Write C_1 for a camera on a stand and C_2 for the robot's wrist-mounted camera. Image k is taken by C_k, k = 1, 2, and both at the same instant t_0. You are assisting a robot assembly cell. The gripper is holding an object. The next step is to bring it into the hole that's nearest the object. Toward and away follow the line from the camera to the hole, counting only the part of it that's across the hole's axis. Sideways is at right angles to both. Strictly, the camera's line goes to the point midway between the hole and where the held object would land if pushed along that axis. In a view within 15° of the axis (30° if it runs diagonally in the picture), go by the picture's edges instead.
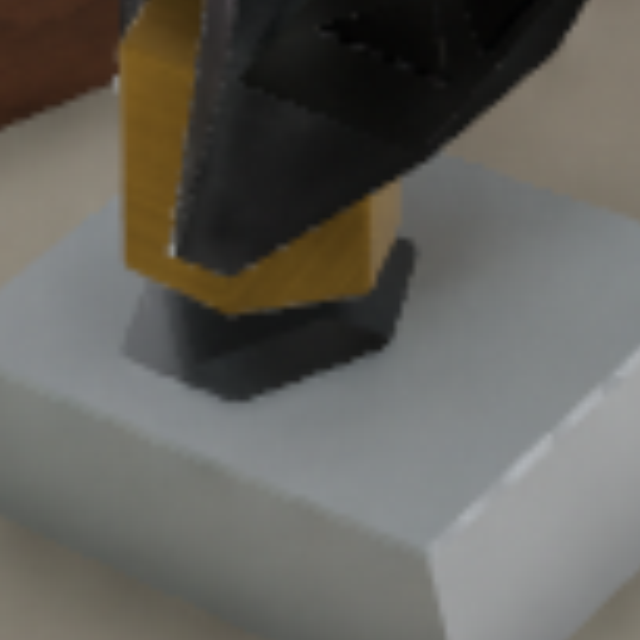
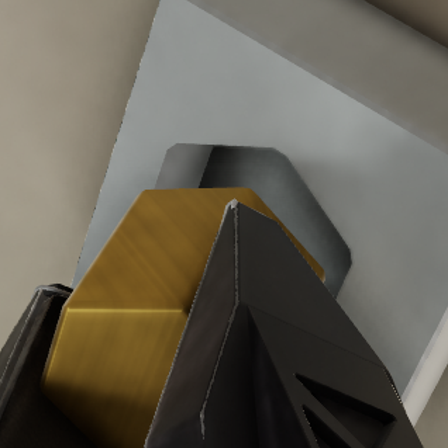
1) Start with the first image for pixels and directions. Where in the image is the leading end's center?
(261, 250)
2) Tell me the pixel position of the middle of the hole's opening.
(270, 299)
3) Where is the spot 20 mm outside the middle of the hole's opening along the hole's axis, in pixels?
(217, 96)
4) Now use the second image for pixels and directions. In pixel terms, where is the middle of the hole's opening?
(242, 247)
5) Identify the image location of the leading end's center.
(219, 269)
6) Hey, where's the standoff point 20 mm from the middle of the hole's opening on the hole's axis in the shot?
(135, 335)
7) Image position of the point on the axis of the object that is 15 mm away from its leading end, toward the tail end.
(168, 362)
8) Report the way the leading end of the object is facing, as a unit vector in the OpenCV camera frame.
[0.26, -0.57, 0.78]
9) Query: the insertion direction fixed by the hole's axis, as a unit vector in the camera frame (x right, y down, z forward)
[0.45, -0.42, 0.79]
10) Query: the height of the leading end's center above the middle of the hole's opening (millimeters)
5 mm
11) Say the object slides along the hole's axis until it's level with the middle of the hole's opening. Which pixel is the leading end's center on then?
(243, 249)
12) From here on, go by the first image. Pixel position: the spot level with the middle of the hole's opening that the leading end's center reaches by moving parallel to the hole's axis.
(274, 298)
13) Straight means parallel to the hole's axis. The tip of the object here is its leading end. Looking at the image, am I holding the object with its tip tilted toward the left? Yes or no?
Yes
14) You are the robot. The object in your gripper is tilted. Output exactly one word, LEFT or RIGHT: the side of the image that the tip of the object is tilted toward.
LEFT
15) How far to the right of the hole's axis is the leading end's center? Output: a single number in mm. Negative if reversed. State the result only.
0
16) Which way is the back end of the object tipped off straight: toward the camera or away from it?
The back end is tipped away from the camera.
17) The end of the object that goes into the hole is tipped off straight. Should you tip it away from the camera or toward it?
away
